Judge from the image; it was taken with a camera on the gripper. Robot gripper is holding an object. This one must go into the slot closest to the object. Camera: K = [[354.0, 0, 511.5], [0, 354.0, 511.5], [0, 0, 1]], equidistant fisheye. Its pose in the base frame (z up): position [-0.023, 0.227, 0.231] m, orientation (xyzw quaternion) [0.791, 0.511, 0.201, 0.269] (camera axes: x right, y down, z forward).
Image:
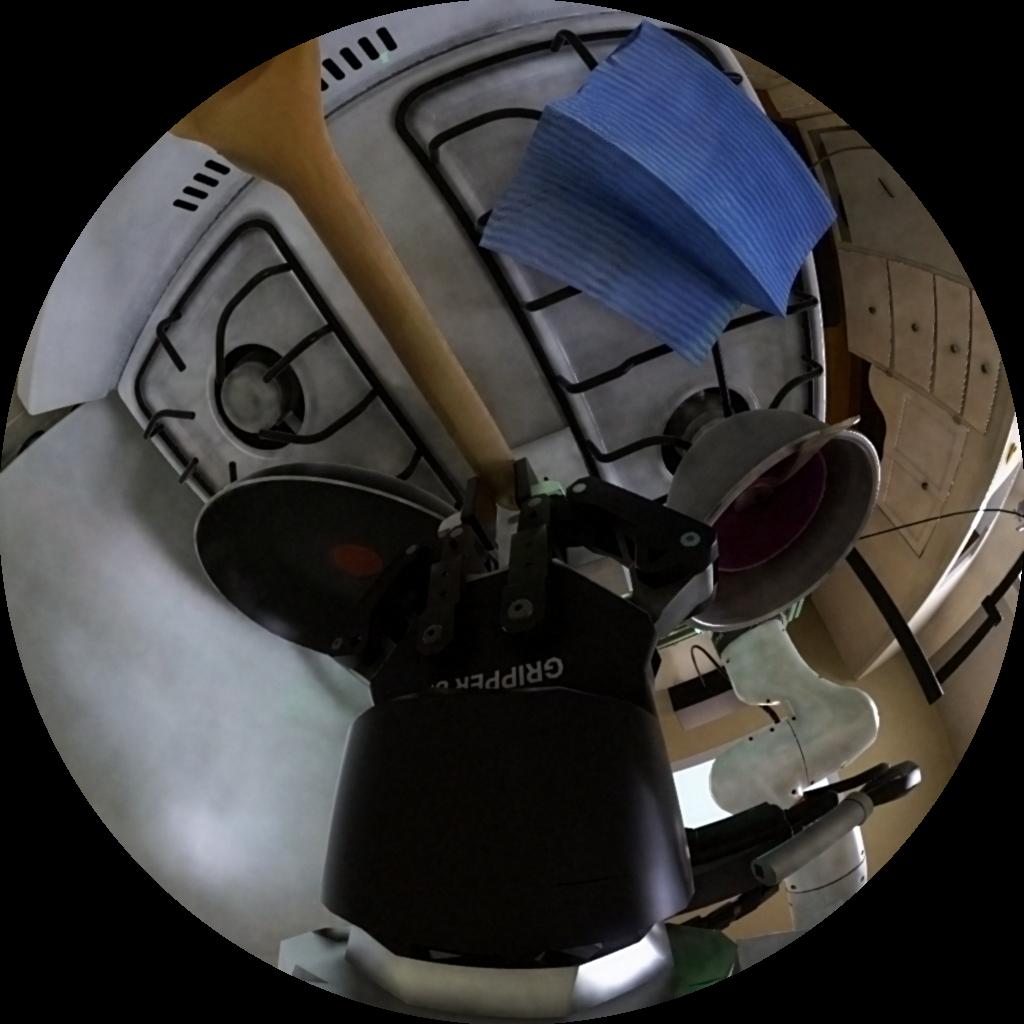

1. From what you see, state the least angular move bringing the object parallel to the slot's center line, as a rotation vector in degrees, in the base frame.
[0, -11, 0]
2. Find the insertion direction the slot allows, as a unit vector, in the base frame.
[1.00, 0.00, 0.00]
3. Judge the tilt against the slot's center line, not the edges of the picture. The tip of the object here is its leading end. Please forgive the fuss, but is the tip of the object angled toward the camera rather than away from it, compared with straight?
No
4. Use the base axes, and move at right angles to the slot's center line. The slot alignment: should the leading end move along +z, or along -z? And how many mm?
2 mm -z
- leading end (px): [518, 506]
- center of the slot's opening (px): [524, 515]
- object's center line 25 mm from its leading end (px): [500, 477]
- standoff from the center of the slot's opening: 9 mm
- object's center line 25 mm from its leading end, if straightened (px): [499, 471]
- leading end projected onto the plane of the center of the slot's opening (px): [524, 517]
